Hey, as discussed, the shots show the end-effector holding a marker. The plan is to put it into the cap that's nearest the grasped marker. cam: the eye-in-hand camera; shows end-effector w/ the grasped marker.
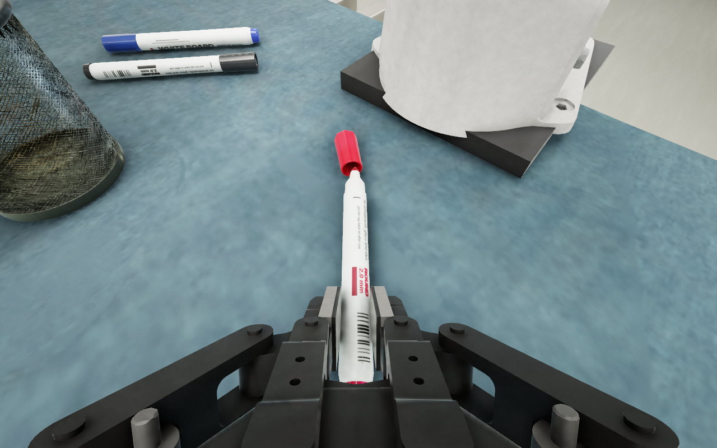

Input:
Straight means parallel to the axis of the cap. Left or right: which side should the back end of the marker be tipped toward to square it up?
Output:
Right

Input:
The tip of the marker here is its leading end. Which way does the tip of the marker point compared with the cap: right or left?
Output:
Right

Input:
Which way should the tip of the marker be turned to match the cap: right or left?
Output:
Left

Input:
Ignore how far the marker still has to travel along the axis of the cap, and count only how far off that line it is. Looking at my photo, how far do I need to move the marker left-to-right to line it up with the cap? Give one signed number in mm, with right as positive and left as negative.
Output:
-2.2 mm

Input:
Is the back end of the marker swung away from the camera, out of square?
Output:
No

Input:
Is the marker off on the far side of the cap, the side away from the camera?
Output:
No

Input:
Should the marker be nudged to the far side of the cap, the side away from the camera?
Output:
Yes
